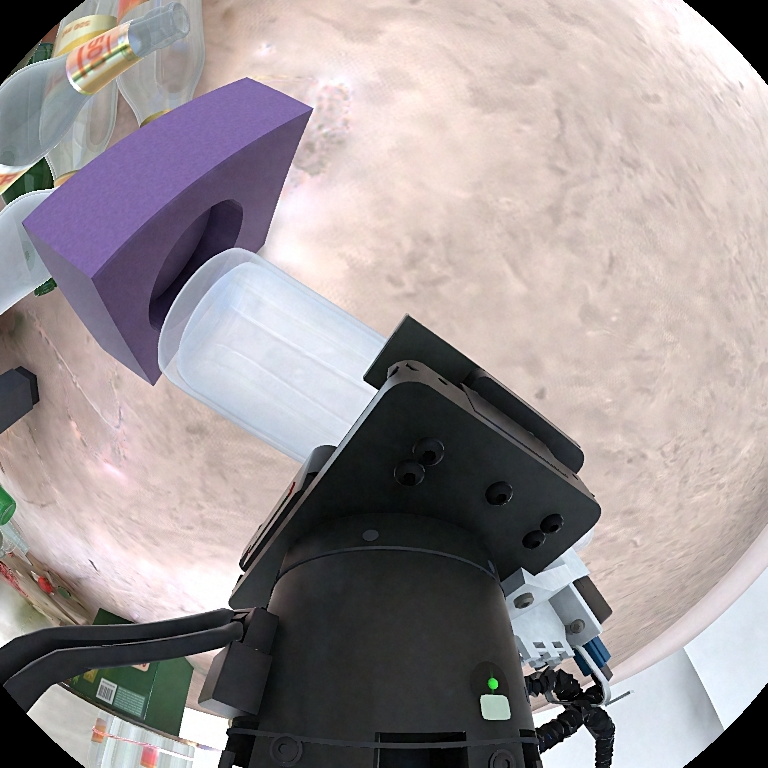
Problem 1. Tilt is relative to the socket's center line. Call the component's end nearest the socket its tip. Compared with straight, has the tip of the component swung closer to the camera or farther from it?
farther
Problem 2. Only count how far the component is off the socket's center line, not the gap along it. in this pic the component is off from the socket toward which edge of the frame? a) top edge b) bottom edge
b
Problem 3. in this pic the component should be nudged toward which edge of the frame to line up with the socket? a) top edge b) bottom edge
a
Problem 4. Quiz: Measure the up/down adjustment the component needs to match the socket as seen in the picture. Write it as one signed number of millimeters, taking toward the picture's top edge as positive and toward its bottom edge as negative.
+16.3 mm
